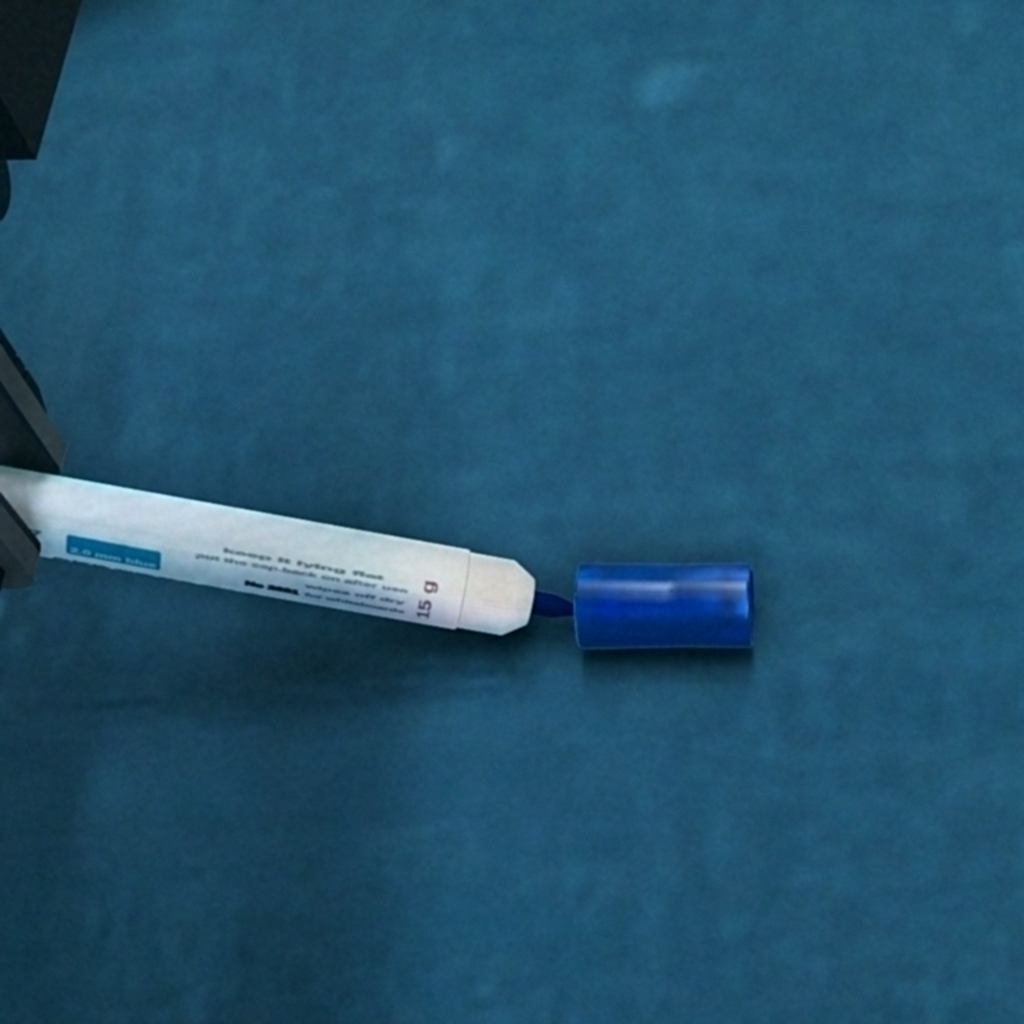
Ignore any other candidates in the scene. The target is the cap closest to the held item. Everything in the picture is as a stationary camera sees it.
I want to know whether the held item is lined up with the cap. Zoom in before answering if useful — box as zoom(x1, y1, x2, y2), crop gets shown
zoom(420, 510, 610, 700)
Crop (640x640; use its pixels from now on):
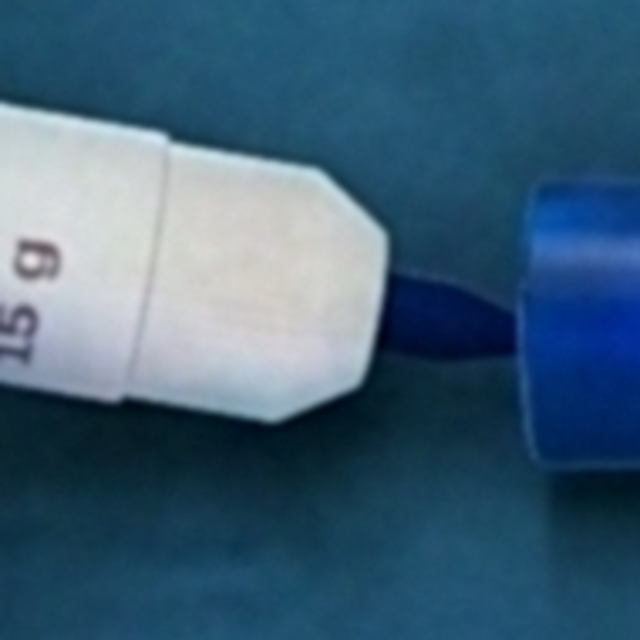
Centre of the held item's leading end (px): (522, 336)
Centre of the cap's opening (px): (540, 323)
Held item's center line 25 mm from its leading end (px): (49, 252)
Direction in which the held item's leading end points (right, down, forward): [0.98, 0.18, 0.09]
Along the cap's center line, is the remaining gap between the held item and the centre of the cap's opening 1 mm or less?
Yes
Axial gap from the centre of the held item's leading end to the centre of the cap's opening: 0.9 mm
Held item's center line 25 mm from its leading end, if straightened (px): (52, 338)
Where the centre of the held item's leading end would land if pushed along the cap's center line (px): (539, 336)
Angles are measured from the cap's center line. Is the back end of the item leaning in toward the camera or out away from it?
toward
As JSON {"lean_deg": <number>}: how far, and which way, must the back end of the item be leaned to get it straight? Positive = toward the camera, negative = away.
{"lean_deg": -16}
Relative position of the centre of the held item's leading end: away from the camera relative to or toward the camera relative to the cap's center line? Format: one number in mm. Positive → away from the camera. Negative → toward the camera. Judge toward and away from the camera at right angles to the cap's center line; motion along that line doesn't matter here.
-0.3
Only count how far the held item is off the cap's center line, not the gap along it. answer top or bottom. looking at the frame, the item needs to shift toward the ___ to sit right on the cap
top
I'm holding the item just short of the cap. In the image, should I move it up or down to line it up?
up
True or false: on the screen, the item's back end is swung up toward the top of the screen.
True
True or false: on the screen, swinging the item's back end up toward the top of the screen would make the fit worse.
True
